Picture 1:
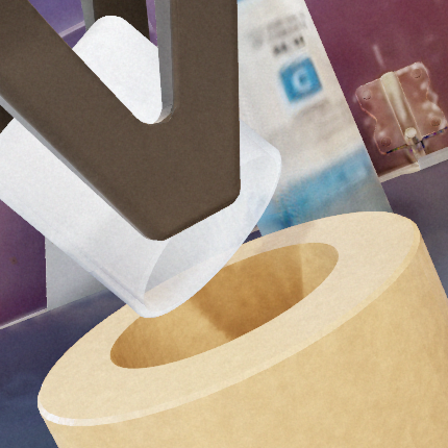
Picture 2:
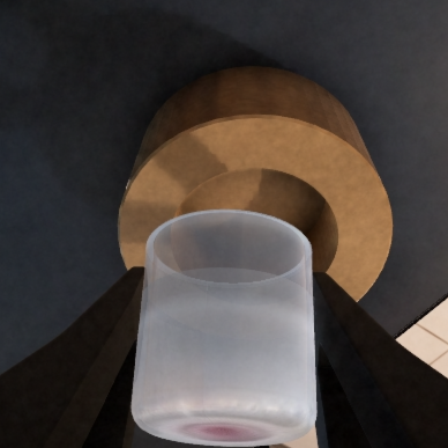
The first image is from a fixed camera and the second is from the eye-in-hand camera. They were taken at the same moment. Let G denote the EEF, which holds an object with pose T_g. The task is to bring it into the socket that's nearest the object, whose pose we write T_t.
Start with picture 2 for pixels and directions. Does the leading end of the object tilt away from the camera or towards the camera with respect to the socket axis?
towards
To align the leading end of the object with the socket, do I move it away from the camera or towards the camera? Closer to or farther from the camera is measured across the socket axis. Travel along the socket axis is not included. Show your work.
Picture 2: leading end at [228, 251], socket at [254, 241]
Picture 1: leading end at [207, 231], socket at [222, 299]
Let g be the gap along the axis, d the offset away from picture 2's camera, and s the offset to the right in picture 2
s ≈ -5.7 mm
In picture 2 it looks 2.0 mm out along the axis: 0.6 g + 0.8 d + 0.03 s = 2.0
In picture 1 it looks 11.3 mm out along the axis: 0.96 g - 0.09 d - 0.26 s = 11.3
Solving: g = 9.8 mm, d = -4.6 mm
=> away
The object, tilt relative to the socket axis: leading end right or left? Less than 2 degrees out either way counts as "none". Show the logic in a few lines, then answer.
Leading end at [228, 251]
30 mm back along its center line: [224, 400]
If it were straight, that would be at [226, 363]
The difference has a component of 3.8 px left
At about 5.72 px/mm, that's 3.8 / 5.72 = 0.7 mm
Its rear end leans asin(0.7 / 30) = 1° that way, so its leading end points right
=> none
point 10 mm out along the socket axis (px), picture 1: [196, 244]
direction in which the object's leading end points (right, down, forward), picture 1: [0.73, 0.62, 0.28]
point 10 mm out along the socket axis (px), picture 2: [255, 269]
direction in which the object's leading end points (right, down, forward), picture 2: [0.03, -0.79, 0.61]
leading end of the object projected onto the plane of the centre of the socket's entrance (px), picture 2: [229, 225]
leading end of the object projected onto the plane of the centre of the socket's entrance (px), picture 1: [232, 283]
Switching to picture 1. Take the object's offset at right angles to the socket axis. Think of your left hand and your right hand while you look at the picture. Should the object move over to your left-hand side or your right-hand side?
It should move over to the left-hand side.
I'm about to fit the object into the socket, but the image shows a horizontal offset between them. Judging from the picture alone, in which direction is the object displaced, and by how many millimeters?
Right, 2.5 mm.
